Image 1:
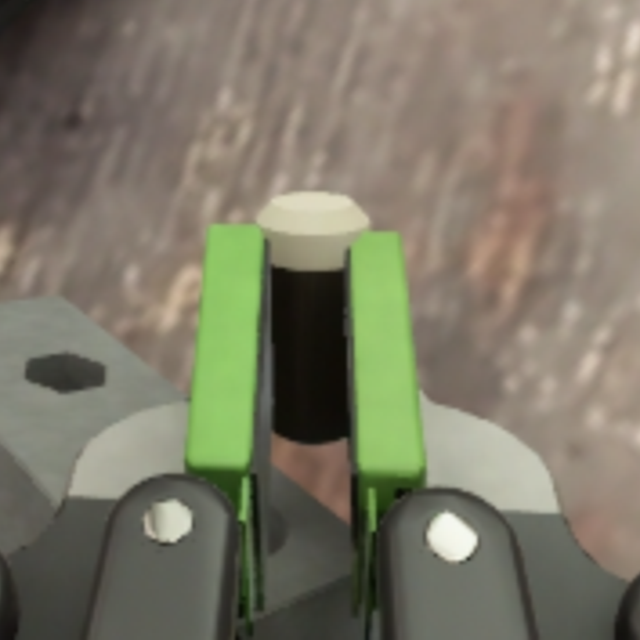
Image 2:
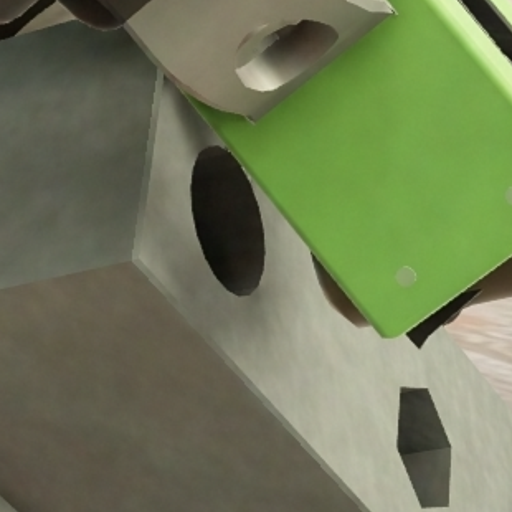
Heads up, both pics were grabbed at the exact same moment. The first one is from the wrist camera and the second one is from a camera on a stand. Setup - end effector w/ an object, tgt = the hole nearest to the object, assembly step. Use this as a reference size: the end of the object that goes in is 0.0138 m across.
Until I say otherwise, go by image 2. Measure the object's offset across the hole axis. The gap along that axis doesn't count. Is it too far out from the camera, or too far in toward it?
Too far in toward the camera, 8.0 mm.

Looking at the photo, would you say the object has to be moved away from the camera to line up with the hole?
Yes

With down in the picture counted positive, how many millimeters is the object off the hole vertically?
5.6 mm

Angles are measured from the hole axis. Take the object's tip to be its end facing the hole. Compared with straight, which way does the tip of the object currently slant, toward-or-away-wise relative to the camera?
Toward the camera
